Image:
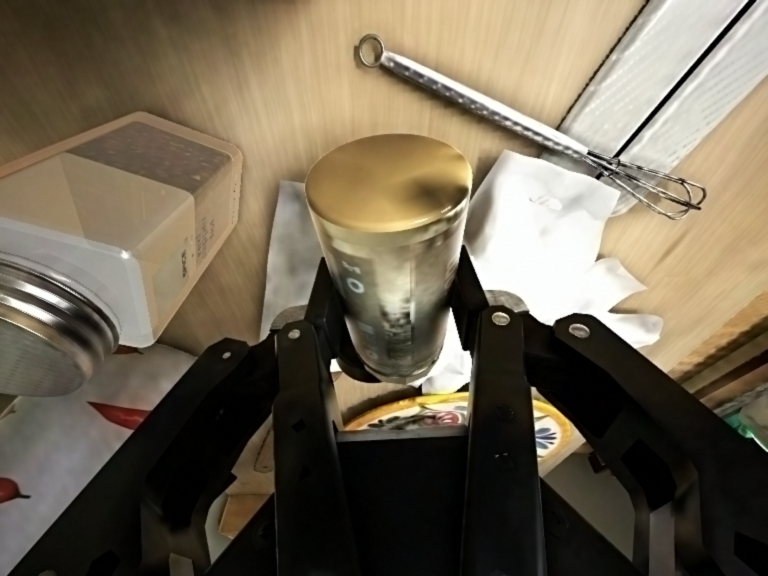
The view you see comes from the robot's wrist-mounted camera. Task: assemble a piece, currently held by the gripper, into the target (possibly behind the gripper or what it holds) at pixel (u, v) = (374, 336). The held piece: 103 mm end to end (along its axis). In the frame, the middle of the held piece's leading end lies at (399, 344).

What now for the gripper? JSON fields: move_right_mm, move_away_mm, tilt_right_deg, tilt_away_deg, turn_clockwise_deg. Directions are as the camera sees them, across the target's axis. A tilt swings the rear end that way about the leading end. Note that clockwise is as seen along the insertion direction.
{"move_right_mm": -14.6, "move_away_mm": 16.5, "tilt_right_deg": 4, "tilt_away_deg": 13, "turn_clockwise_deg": 0}
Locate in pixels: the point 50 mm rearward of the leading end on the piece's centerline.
(394, 288)
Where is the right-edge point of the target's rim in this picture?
(411, 335)
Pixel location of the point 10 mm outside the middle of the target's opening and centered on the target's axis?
(373, 324)
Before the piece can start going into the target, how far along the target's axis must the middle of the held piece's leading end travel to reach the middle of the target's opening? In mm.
10.7 mm
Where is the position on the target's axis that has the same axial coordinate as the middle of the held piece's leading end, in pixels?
(373, 323)
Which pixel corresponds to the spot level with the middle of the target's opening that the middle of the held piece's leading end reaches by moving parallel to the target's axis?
(398, 357)
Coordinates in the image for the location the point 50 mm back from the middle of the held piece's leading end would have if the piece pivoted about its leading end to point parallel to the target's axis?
(401, 270)
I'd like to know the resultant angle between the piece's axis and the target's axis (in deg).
13°
